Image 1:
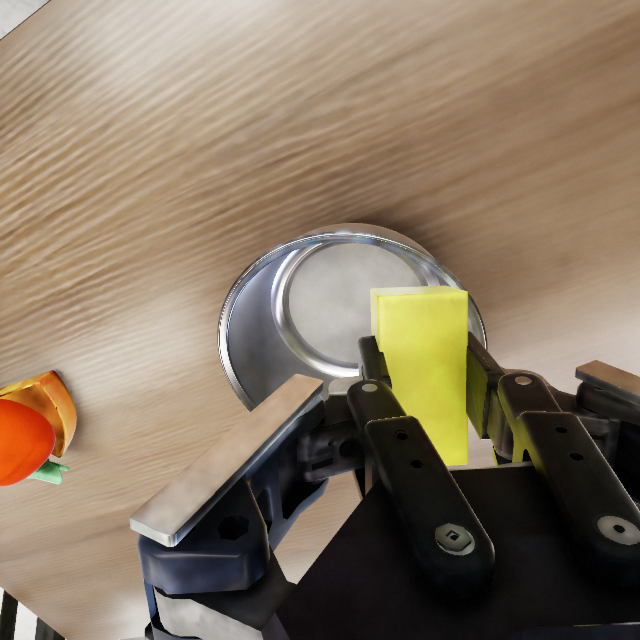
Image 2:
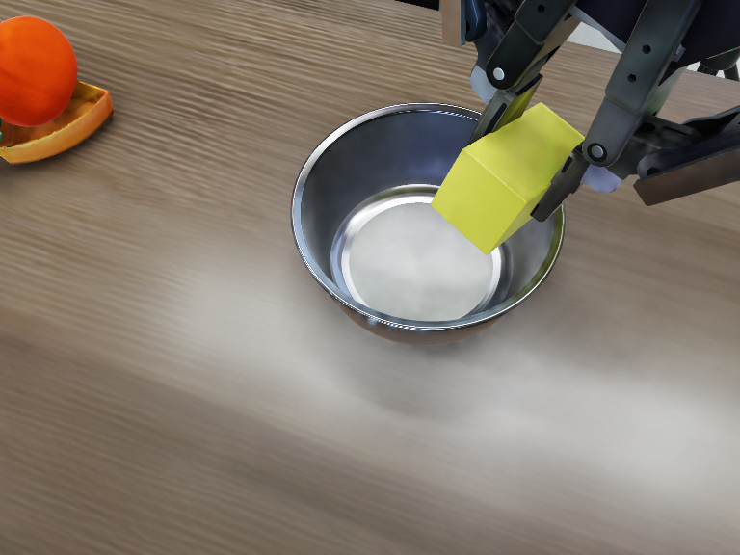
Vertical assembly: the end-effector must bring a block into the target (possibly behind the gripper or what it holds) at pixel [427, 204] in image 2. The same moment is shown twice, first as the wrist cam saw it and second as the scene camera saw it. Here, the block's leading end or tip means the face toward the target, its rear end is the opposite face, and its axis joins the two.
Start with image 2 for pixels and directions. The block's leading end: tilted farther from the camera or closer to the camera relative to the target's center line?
Closer
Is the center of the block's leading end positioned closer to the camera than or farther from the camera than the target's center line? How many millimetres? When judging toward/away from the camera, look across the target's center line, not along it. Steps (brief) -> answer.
Image 2: leading end at (496, 201), target at (427, 204)
Image 1: leading end at (409, 362), target at (347, 360)
Let g be the gap along the axis, d the offset away from image 2's camera, and s the offset to the right in image 2
s ≈ 27.9 mm
In image 2 it looks 3.7 mm out along the axis: 0.58 g + 0.81 d - 0.07 s = 3.7
In image 1 it looks -3.0 mm out along the axis: 0.58 g - 0.62 d - 0.53 s = -3.0
Solving: g = 15.7 mm, d = -4.3 mm
Answer: Closer, 4.3 mm
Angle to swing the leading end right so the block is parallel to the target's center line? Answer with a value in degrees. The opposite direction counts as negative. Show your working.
Leading end at (496, 201)
20 mm back along its center line: (521, 165)
If it were straight, that would be at (505, 170)
The difference has a component of 16.5 px right
At about 2.7 px/mm, that's 16.5 / 2.7 = 6.1 mm
Its rear end leans asin(6.1 / 20) = 18° that way, so its leading end points left
Answer: 18
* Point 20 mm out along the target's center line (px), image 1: (343, 388)
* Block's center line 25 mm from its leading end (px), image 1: (422, 380)
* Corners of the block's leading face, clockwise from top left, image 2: (428, 205), (505, 154), (556, 197), (486, 257)
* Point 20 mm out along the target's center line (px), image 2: (430, 175)
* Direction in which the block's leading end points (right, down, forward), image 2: [-0.33, 0.59, 0.74]
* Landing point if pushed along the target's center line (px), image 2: (490, 223)
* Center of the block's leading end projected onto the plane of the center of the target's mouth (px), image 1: (408, 340)
